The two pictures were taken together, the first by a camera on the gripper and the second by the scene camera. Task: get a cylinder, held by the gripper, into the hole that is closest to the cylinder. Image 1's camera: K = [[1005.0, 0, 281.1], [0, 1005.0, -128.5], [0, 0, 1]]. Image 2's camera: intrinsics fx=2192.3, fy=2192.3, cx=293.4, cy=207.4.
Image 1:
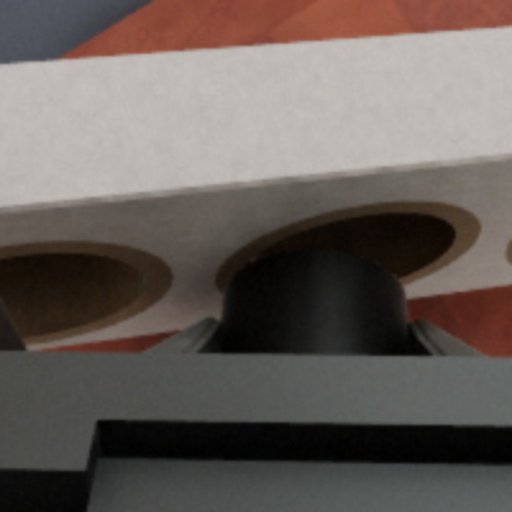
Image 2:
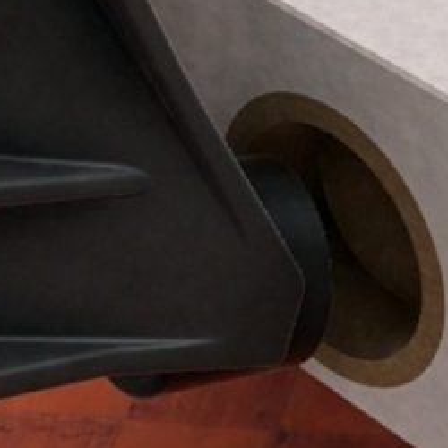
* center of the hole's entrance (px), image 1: (349, 258)
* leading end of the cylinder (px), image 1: (314, 299)
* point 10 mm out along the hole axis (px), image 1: (363, 324)
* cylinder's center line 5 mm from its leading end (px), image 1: (314, 330)
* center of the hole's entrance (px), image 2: (327, 242)
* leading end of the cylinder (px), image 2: (275, 260)
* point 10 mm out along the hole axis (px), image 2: (272, 273)
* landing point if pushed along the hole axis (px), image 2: (297, 248)
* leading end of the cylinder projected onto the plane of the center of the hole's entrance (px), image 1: (309, 273)

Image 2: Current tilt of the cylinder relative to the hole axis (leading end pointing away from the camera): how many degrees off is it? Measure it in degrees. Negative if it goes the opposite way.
-1

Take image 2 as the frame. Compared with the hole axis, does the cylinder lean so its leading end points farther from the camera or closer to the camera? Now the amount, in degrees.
1° closer

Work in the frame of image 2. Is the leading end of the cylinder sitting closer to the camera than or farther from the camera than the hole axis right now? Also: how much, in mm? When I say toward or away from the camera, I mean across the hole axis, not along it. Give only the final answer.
7 mm farther

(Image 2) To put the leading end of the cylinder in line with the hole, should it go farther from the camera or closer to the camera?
closer

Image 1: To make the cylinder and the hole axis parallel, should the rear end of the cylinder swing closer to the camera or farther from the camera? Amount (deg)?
13° farther

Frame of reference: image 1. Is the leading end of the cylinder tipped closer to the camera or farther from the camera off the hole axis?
farther

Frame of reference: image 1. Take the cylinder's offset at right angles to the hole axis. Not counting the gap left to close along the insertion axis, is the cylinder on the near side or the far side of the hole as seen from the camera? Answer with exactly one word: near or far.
far

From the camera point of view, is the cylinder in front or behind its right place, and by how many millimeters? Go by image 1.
Behind, 3 mm
